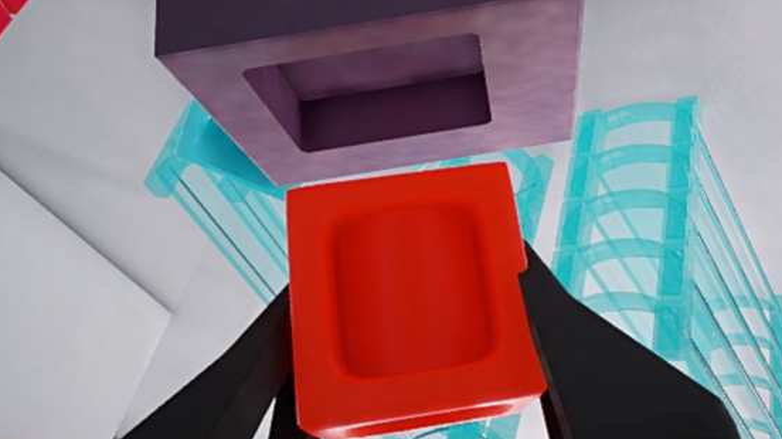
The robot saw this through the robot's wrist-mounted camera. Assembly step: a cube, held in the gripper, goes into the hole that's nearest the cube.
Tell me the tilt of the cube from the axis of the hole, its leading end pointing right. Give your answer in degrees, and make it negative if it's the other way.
-0.7
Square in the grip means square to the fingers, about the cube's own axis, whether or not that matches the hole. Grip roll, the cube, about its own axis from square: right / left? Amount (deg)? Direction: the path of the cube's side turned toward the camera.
right, 7.3°
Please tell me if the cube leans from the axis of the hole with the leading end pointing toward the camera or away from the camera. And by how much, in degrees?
toward, 0.1°
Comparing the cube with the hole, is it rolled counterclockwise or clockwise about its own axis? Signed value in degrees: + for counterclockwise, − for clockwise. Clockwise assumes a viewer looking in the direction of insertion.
-7.3
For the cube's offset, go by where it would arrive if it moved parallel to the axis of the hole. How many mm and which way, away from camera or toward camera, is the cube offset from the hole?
2.4 mm away from the camera.
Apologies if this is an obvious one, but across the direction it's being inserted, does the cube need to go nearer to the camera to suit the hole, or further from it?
nearer
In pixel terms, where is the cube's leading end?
[400, 205]
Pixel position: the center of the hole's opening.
[380, 99]
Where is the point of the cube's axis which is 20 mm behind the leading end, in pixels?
[411, 297]
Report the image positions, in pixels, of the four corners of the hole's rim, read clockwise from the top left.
[238, 70], [478, 31], [492, 123], [302, 154]
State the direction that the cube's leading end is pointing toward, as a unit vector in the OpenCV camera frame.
[-0.15, -0.89, 0.43]
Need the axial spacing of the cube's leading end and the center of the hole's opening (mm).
24.7 mm
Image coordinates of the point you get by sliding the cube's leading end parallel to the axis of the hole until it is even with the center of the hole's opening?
[390, 103]
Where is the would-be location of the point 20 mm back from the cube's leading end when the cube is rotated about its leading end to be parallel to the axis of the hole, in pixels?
[410, 297]
